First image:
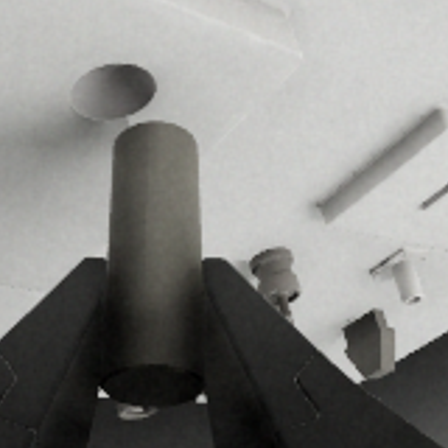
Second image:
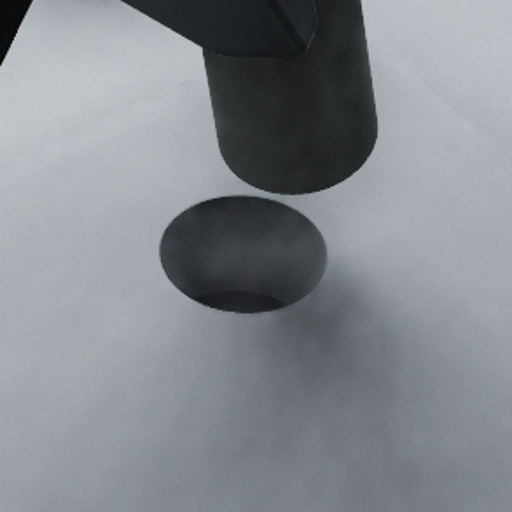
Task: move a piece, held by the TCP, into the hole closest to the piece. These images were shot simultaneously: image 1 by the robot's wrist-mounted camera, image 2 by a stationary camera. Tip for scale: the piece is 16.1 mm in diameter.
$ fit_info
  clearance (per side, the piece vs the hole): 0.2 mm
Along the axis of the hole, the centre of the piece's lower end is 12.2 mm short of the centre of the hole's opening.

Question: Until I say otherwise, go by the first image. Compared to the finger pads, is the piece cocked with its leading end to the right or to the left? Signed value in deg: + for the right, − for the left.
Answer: 0
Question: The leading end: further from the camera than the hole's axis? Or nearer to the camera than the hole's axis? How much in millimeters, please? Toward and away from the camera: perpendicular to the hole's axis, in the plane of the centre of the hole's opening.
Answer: Further, 4 mm
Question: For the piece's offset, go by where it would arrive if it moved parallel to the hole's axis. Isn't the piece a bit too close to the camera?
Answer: No
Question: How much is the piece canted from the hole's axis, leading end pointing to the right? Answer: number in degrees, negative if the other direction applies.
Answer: 10
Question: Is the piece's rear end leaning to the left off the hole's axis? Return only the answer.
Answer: Yes
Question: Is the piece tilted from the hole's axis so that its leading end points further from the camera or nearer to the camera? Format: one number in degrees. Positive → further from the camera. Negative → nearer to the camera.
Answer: 6
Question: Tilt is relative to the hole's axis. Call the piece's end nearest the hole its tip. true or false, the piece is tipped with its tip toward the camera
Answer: false
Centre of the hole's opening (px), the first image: (113, 93)
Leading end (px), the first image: (155, 148)
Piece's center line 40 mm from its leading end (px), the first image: (153, 337)
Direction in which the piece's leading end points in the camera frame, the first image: [0.05, -0.68, 0.73]
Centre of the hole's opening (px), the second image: (243, 253)
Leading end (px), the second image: (298, 134)
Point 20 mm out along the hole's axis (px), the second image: (252, 108)
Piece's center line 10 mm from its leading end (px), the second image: (288, 72)
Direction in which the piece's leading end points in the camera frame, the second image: [0.14, 0.63, 0.76]
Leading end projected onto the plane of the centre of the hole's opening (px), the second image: (292, 221)
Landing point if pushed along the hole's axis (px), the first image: (144, 99)
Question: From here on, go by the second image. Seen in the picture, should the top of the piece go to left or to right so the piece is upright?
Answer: right
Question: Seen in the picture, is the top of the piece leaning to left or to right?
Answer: left
